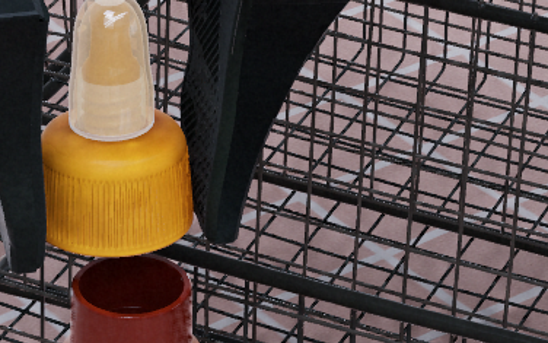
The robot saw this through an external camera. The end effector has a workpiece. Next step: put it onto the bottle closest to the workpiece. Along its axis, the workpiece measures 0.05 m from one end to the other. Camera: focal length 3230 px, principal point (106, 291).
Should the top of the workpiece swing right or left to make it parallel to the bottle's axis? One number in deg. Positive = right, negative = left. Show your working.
Bottom at (113, 220)
30 mm back along its center line: (109, 85)
If it were straight, that would be at (111, 91)
The difference has a component of 2.3 px left
At about 5.07 px/mm, that's 2.3 / 5.07 = 0.5 mm
Its top leans asin(0.5 / 30) = 1° that way, so its bottom points right
Answer: 1
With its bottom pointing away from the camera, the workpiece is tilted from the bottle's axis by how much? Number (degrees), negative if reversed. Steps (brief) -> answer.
If it were straight, the workpiece would be seen about 58° from end-on
It's seen about 63° from end-on
Its top leans 63 - 58 = 5° farther from the camera, so its bottom points closer to the camera
Answer: -5
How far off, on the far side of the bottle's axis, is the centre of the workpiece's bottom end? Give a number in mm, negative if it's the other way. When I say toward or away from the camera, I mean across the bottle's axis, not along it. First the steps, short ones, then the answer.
Bottom at (113, 220), bottle at (131, 284)
Gap along the axis ≈ 12.3 mm
Pushed straight on, it lands at (113, 271)
Its miss has a component of 12.8 px farther from the camera
Scale that way ≈ 2.71 px/mm
Offset = 12.8 / 2.71 = 4.7 mm
Answer: 4.7
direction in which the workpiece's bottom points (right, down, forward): [0.03, 0.88, 0.48]
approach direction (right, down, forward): [0.01, 0.83, 0.55]
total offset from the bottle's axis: 5.9 mm
